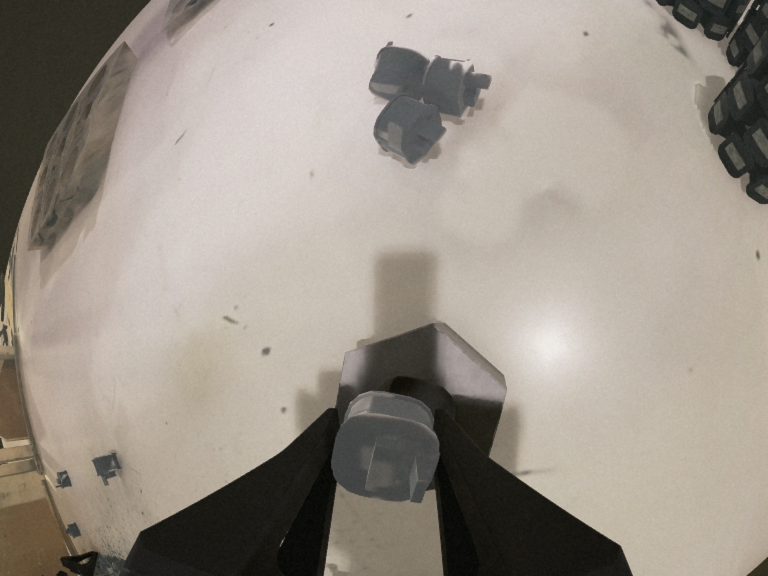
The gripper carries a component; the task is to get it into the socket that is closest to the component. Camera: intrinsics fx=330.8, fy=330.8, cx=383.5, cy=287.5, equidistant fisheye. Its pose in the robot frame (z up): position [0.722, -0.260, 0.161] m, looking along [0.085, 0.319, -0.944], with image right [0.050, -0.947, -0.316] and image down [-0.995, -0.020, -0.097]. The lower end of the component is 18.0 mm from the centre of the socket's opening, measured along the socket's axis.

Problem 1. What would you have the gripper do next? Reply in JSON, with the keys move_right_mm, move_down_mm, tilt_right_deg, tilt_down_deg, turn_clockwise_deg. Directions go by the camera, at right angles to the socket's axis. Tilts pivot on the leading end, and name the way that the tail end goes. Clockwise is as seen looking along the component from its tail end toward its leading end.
{"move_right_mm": 4.6, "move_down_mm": -0.8, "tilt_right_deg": -16, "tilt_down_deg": -8, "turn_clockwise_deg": 0}
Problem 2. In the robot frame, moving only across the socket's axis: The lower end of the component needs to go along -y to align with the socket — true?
Yes
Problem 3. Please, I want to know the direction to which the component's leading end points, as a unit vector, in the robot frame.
[0.12, 0.28, -0.95]
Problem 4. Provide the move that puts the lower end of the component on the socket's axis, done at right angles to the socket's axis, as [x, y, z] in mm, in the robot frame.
[1.1, -4.5, 0.0]
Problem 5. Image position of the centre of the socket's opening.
(412, 417)
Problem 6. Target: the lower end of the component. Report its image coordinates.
(387, 432)
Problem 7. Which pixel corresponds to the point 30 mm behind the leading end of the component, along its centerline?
(382, 480)
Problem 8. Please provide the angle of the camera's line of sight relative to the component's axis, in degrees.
27.0°
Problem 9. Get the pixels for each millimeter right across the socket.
2.5
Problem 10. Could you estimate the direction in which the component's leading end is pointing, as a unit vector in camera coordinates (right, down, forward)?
[0.05, -0.03, 1.00]
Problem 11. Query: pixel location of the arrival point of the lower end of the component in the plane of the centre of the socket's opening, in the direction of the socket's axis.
(400, 419)
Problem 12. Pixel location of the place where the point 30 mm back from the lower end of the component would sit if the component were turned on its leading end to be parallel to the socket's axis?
(352, 465)
